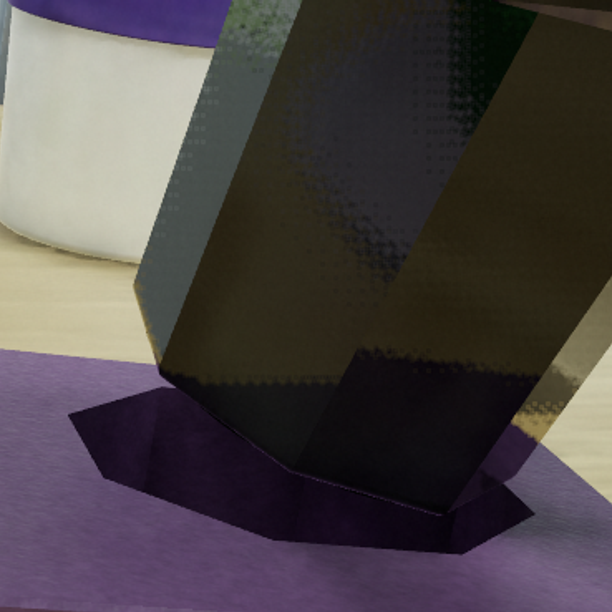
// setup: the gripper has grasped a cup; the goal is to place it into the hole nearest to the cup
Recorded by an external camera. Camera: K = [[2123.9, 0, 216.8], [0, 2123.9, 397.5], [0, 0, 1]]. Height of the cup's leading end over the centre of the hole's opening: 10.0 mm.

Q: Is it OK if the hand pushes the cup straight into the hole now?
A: No. Swing the cup's back end 15.4° to the left and 8.5° further from the camera, pivoting on its leading end. Then guide it straight in.
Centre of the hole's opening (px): (299, 463)
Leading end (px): (318, 390)
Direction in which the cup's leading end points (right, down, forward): [-0.41, 0.81, 0.41]
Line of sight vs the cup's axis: 67.0°
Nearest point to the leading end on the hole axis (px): (314, 389)
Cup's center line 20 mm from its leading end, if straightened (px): (349, 237)
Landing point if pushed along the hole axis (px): (303, 464)
